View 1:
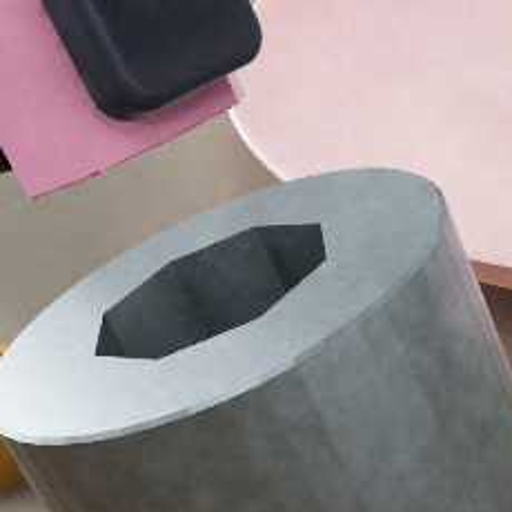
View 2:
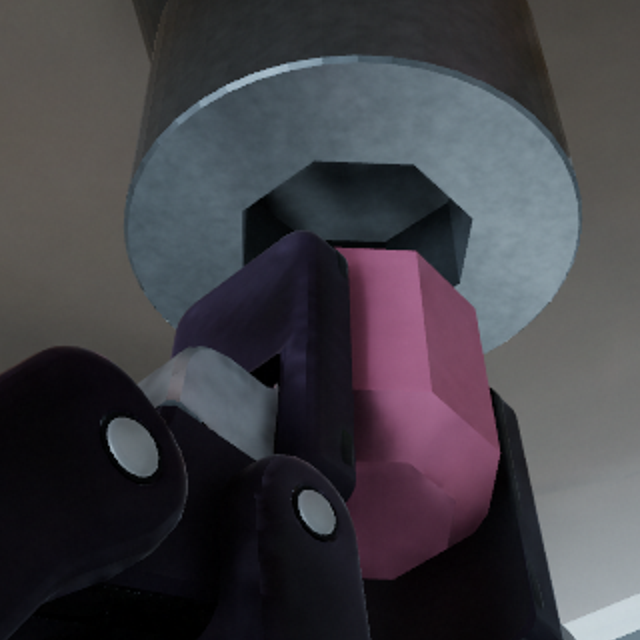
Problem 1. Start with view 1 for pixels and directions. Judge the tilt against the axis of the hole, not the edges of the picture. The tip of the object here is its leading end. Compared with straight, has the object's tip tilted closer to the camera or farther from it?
Closer to the camera.
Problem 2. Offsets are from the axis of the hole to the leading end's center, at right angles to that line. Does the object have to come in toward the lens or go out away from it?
in
